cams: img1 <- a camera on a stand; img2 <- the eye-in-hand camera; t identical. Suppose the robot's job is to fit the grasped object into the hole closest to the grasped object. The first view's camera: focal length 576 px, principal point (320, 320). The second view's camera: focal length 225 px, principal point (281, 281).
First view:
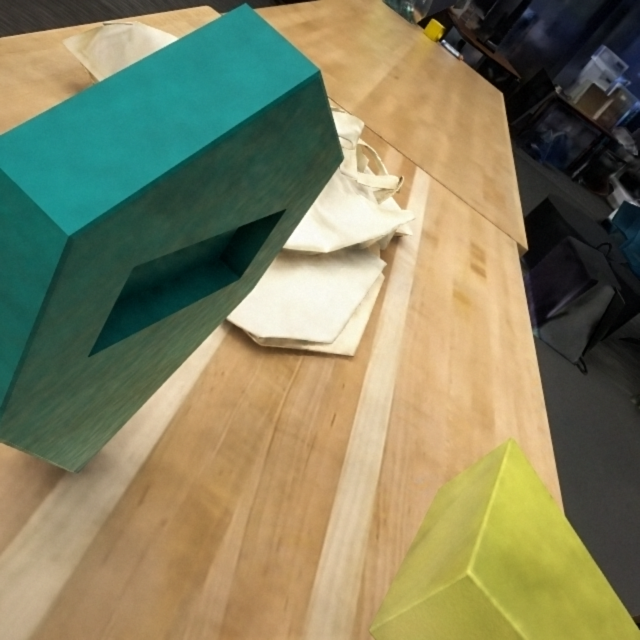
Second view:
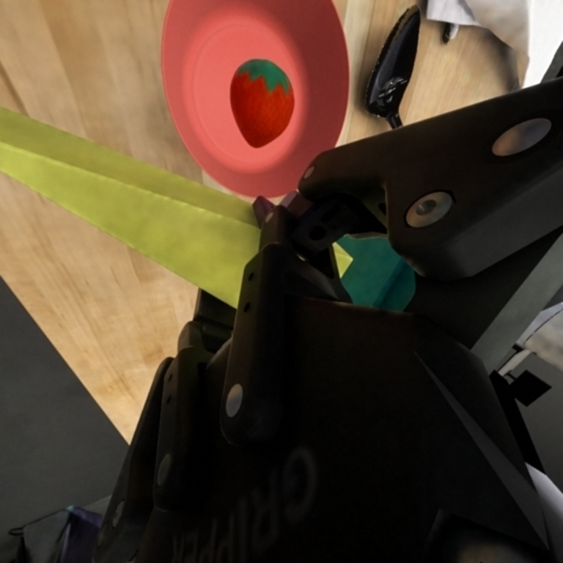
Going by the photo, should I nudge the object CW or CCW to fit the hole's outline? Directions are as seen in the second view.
Nudge it 6° CCW.

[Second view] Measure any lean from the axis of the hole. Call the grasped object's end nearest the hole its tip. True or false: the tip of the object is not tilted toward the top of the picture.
True

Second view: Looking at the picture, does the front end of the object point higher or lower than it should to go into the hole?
lower
